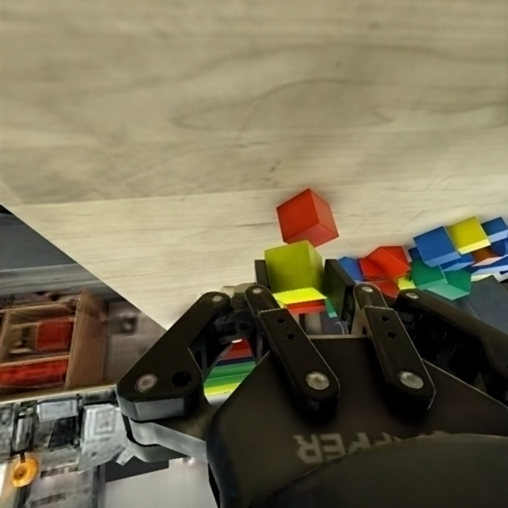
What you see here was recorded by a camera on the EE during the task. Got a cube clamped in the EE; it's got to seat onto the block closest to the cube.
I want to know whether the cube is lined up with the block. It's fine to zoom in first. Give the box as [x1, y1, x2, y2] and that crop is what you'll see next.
[190, 160, 360, 330]
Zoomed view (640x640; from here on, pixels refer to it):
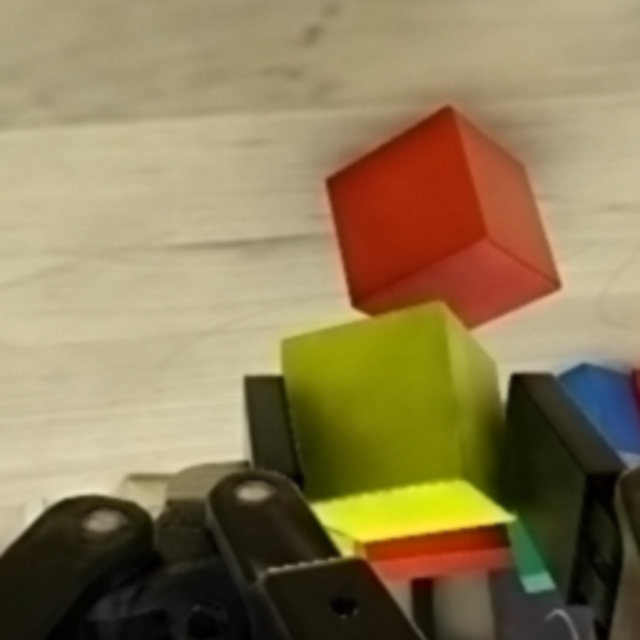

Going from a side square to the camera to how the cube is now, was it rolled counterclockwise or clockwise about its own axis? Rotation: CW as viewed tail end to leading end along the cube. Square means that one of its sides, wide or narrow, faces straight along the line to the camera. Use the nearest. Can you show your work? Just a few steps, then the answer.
Across its leading end, its midline runs from [316, 367] to [471, 331]
Square to the camera, that would run from [309, 357] to [475, 342]
So it's rolled about 20° counterclockwise
=> Counterclockwise

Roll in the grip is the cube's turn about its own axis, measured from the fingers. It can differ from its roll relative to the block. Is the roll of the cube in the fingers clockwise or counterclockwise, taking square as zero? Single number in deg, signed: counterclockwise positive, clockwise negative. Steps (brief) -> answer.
Across its leading end, its midline runs from [316, 367] to [471, 331]
Square in the fingers, that would run from [309, 350] to [472, 349]
So it's rolled about 31° counterclockwise
=> 31

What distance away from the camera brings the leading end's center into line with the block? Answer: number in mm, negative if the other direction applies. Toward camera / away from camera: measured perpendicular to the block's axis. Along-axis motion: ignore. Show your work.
Leading end at [391, 350], block at [458, 299]
Gap along the axis ≈ 12.1 mm
Pushed straight on, it lands at [377, 289]
Its miss has a component of 29.4 px toward the camera
Scale that way ≈ 2.41 px/mm
Offset = 29.4 / 2.41 = 12.2 mm
=> 12.2

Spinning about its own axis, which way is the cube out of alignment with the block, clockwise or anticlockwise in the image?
It's out clockwise.

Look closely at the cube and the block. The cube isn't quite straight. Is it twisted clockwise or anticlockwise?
clockwise

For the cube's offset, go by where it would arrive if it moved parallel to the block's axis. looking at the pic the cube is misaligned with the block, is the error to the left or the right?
to the left

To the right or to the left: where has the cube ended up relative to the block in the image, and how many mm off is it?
To the left, 13.8 mm

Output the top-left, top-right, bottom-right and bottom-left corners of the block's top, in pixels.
[349, 309], [488, 239], [565, 289], [434, 348]

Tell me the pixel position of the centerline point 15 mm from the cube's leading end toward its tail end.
[398, 431]

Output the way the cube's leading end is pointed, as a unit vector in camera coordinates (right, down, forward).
[-0.02, -0.92, 0.40]

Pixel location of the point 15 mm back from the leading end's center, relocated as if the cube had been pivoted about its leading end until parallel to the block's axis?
[408, 430]

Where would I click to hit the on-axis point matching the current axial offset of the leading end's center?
[474, 357]
